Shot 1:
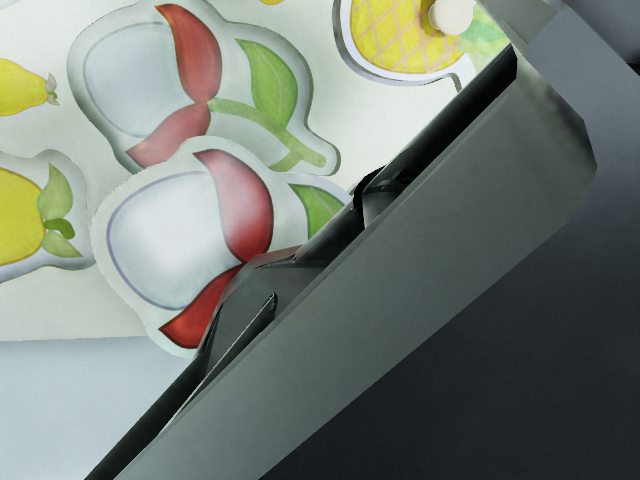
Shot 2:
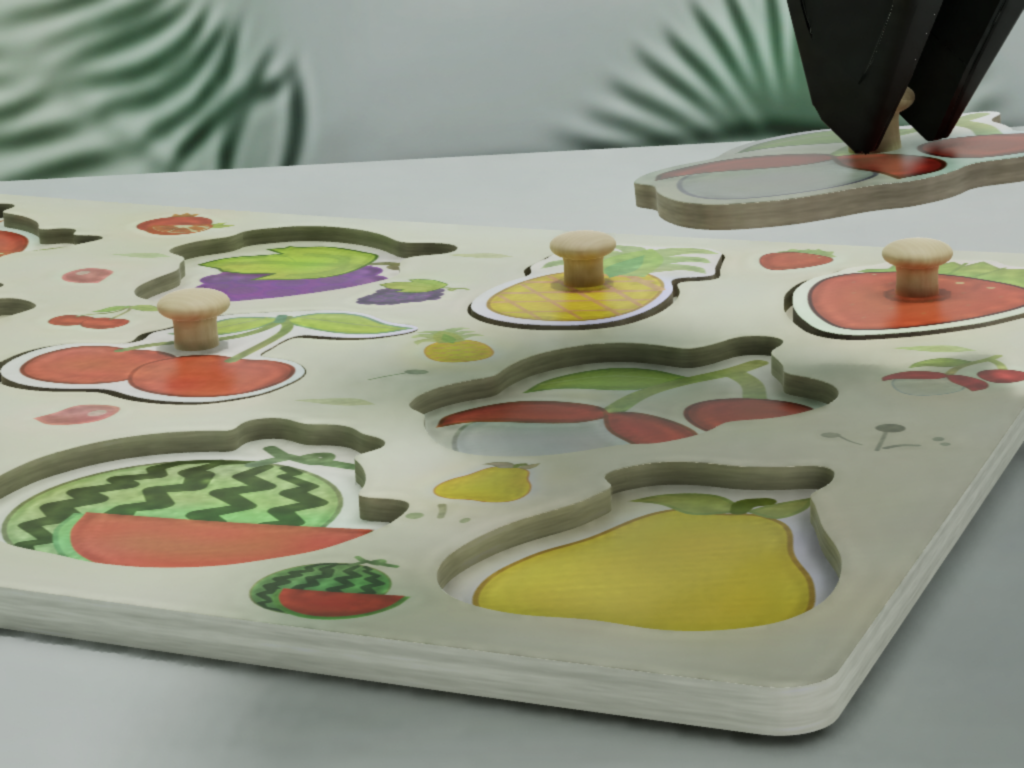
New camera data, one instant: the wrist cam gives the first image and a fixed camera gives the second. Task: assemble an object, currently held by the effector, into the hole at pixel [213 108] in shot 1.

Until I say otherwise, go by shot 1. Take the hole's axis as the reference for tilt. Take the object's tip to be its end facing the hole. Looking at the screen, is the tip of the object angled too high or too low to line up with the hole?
Too low
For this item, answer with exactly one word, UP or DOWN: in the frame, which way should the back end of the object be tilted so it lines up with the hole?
DOWN
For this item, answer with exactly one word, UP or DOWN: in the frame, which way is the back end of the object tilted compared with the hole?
UP
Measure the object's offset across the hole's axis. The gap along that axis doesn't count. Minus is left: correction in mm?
-1 mm
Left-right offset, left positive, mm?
-1 mm
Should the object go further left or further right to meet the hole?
left
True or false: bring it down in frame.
False
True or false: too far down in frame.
True
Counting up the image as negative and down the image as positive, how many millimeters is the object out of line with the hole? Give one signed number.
+38 mm
